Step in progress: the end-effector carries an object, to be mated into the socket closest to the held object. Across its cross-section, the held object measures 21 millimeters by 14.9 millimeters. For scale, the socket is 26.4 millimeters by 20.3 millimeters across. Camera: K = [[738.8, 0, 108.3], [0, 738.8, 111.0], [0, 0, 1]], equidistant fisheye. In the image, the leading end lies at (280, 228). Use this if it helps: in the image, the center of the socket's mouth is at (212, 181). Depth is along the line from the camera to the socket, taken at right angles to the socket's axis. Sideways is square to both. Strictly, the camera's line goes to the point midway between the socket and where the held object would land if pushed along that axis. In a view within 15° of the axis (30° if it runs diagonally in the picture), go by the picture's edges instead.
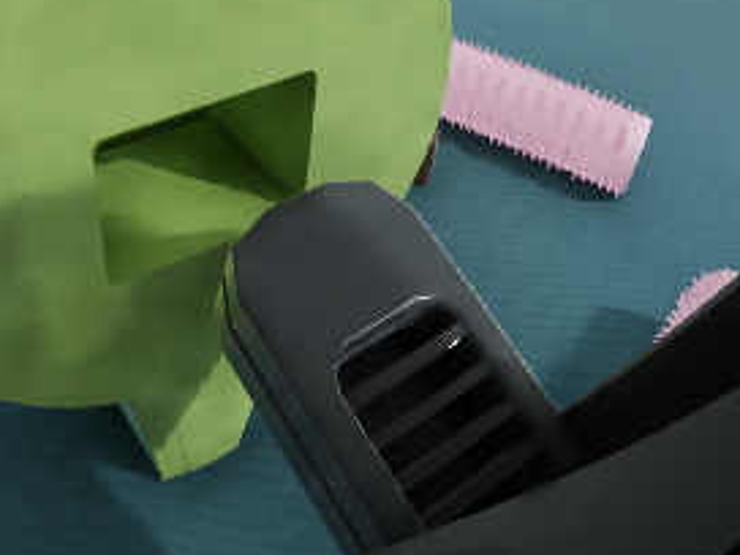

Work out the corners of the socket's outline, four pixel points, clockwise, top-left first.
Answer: (91, 142), (318, 67), (303, 209), (108, 288)
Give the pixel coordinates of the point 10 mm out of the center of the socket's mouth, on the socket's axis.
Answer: (264, 237)
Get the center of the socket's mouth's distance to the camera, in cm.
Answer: 8.0 cm
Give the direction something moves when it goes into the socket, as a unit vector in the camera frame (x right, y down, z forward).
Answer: [-0.41, -0.49, 0.77]
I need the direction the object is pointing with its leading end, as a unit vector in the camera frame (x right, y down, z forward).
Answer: [-0.43, -0.72, 0.55]
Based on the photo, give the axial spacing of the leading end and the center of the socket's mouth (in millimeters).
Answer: 7.0
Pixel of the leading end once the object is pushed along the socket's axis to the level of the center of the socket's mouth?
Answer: (245, 191)
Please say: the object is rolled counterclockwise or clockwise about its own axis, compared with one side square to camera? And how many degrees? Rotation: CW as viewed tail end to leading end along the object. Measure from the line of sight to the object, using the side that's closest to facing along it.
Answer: 25° clockwise
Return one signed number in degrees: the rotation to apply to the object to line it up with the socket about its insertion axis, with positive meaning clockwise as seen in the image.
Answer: 4
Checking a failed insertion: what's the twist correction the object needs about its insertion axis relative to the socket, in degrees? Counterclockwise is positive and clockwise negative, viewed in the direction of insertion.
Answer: -4°
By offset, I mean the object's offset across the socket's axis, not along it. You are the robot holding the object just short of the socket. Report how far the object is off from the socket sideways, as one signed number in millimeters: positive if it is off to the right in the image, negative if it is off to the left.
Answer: +1.8 mm
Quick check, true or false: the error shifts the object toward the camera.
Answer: False
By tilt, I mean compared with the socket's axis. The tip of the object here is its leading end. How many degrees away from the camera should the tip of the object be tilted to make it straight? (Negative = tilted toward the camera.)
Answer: 16°
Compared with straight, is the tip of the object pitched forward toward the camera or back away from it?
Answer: The tip is pitched forward toward the camera.
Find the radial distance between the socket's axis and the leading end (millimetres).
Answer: 5.5
